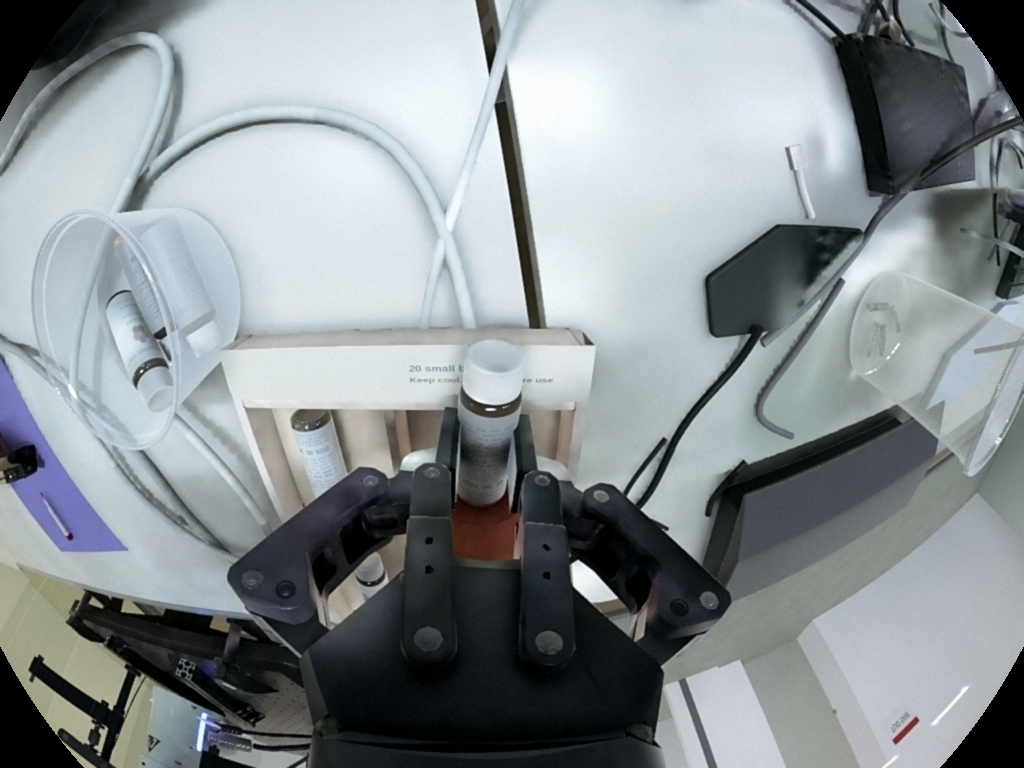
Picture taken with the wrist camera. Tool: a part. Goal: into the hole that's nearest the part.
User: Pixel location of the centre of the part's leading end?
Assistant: [480, 488]

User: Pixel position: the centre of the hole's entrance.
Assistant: [480, 488]

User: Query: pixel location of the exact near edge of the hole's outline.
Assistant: [481, 508]

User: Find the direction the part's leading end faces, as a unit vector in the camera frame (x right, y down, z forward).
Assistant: [-0.12, 0.77, 0.63]

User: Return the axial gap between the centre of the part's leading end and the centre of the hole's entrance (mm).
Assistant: 2.5 mm

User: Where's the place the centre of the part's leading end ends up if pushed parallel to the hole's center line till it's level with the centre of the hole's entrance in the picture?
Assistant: [480, 492]

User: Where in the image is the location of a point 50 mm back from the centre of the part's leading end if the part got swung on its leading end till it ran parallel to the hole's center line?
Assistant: [477, 398]

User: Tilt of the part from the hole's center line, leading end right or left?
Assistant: left

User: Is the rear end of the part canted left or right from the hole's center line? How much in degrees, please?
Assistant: right, 5°

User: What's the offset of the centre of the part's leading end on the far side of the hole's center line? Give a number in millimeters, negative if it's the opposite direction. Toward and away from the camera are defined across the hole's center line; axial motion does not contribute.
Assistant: -2.3

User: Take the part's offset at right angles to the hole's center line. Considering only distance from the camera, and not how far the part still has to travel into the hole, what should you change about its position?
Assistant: Move it farther from the camera

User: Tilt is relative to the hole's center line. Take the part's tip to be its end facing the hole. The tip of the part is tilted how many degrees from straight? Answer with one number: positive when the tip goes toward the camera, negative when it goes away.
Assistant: -11°

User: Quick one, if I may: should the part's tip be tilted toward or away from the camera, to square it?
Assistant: Toward
